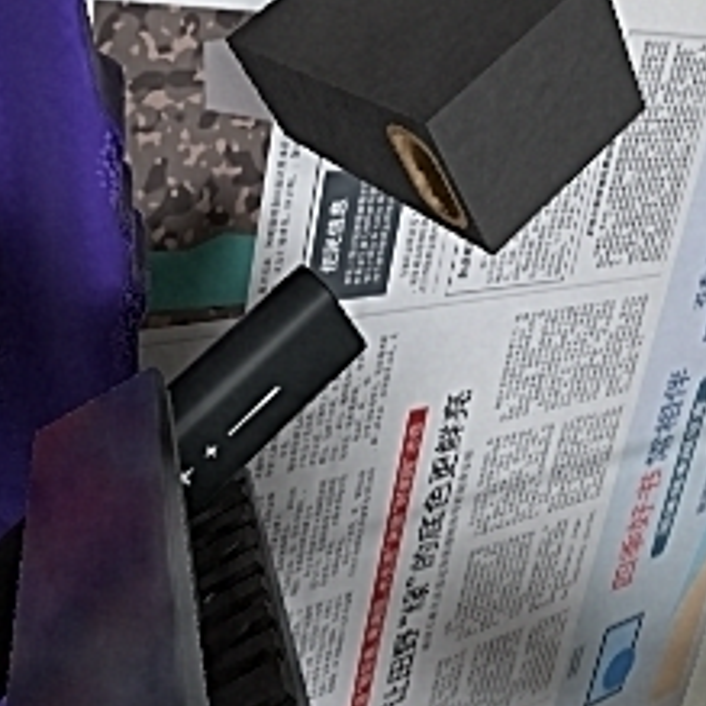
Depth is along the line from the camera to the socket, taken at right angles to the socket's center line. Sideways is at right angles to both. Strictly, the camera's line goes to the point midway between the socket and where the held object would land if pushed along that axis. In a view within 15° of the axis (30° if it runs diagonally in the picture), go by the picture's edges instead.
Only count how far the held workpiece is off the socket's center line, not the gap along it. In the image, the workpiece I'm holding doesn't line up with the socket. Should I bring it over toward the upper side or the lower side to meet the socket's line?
upper

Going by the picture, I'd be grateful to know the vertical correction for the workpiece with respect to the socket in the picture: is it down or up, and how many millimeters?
Up, 6 mm
